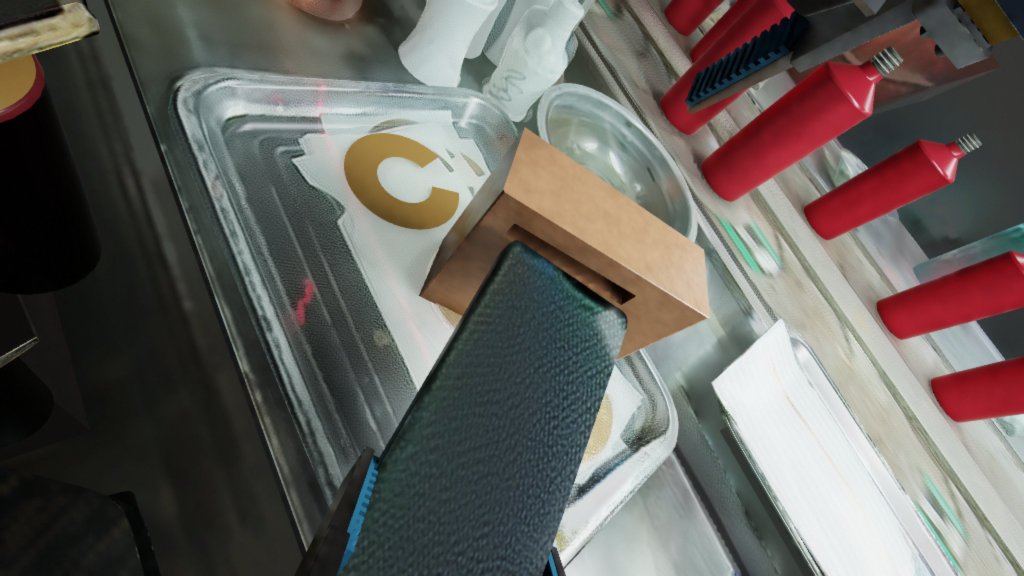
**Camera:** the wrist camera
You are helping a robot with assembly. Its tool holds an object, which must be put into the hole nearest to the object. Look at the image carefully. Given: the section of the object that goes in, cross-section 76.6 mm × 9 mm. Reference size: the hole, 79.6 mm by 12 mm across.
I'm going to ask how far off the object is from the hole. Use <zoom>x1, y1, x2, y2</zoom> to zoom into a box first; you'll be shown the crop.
<zoom>280, 66, 790, 576</zoom>
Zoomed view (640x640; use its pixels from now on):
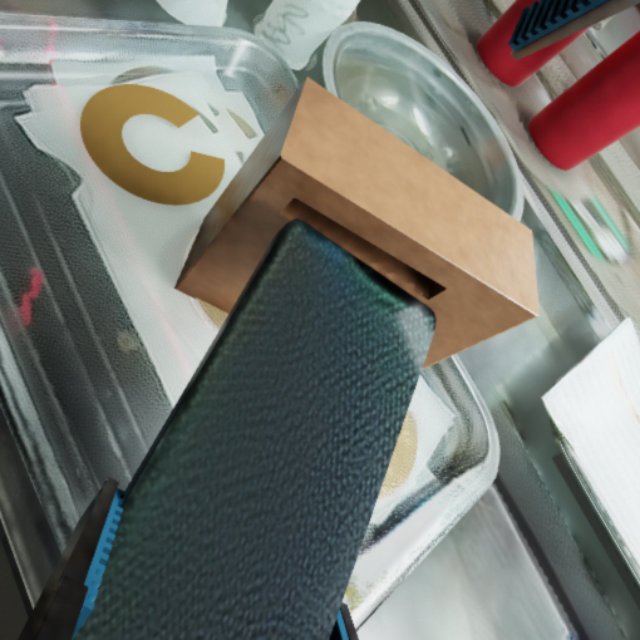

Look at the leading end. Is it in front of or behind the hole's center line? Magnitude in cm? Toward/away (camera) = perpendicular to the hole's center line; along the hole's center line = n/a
0.03 cm in front

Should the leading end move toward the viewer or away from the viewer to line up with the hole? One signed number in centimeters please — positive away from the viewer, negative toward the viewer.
0.03

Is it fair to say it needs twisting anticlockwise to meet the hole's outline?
No

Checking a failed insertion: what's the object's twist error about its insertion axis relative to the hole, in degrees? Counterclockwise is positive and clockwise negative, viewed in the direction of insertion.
3°

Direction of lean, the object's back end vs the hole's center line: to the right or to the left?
left

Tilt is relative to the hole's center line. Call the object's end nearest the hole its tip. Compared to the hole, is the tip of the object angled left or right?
Right.

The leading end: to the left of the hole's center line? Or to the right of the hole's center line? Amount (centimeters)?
0.04 cm right

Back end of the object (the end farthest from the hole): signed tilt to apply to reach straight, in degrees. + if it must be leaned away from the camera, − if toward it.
-8°

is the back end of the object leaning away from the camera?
yes

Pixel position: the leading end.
(364, 268)

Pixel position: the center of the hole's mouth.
(366, 252)

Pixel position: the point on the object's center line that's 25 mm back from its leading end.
(341, 318)

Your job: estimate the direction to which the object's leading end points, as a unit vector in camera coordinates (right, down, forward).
[0.42, -0.79, 0.45]

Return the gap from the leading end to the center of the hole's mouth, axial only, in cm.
0.89

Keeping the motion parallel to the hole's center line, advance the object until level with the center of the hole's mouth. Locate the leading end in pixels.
(367, 252)
